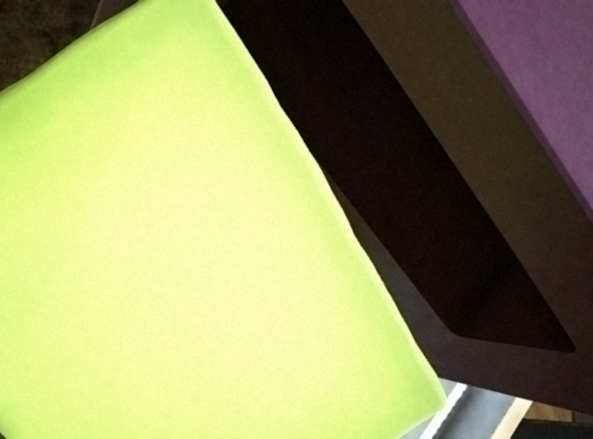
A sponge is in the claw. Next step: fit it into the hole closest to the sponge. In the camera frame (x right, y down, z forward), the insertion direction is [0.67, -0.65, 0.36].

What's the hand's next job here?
Tilt the sponge's back end 12° right and 16° towards the camera, pivoting on its leading end. Roll it 4° counterclockwise, as seen from its back end. Shift the sponge 5 mm right. Then push it straight in.

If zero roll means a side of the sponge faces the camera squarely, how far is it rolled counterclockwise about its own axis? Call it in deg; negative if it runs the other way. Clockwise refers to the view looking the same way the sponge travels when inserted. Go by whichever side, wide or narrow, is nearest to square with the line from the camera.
-17
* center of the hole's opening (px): (386, 174)
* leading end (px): (320, 196)
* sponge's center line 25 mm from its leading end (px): (177, 292)
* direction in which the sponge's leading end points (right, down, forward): [0.83, -0.56, 0.05]
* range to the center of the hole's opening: 8.7 cm
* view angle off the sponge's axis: 79°
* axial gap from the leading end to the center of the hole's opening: 11 mm
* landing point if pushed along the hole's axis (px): (365, 149)
